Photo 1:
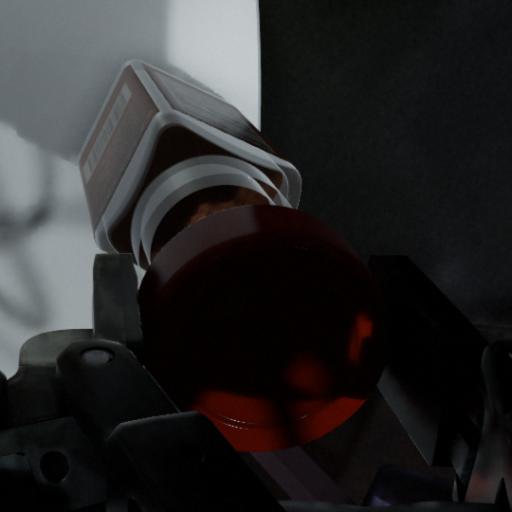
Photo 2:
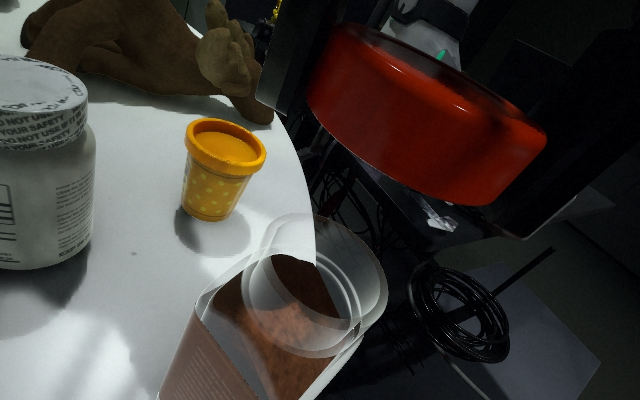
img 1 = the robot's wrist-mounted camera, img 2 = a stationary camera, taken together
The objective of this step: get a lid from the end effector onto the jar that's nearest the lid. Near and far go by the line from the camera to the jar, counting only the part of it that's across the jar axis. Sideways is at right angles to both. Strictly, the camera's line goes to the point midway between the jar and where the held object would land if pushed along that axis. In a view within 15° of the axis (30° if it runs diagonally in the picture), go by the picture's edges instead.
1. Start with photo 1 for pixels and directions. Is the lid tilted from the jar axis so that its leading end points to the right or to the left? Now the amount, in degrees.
Right, 3°
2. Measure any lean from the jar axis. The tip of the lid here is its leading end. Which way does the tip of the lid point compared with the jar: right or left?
Right
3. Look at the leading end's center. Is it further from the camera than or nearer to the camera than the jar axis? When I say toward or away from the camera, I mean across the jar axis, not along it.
Nearer
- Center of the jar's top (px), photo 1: (221, 253)
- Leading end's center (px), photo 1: (251, 313)
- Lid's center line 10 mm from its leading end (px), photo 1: (262, 340)
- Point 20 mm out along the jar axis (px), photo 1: (241, 289)
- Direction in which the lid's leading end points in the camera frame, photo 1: [-0.01, -0.37, 0.93]
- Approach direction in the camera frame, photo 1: [-0.06, -0.34, 0.94]
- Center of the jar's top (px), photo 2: (327, 261)
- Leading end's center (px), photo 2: (402, 135)
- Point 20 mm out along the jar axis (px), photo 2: (366, 209)
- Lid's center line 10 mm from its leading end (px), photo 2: (429, 91)
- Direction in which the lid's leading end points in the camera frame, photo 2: [-0.39, 0.73, 0.56]
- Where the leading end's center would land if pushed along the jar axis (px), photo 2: (322, 249)
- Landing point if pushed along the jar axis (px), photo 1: (210, 239)
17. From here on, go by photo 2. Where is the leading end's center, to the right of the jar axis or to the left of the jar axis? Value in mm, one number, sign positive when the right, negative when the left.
-3.2
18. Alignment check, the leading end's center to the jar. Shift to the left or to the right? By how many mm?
Right, 3.2 mm
